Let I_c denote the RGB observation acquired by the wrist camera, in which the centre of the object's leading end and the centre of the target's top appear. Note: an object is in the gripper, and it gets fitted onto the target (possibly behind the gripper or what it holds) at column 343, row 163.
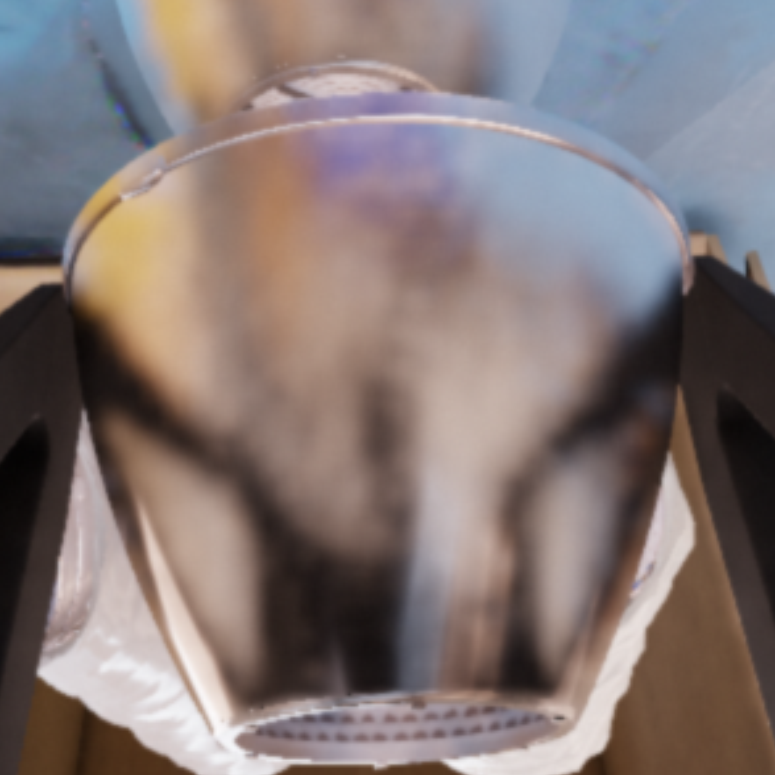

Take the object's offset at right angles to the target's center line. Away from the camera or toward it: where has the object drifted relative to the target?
Away from it

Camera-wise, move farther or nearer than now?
Nearer

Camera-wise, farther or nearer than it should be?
Farther

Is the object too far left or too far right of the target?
right

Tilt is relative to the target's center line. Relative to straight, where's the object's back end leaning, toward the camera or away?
It's leaning away from the camera.

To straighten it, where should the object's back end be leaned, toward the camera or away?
It should be leaned toward the camera.
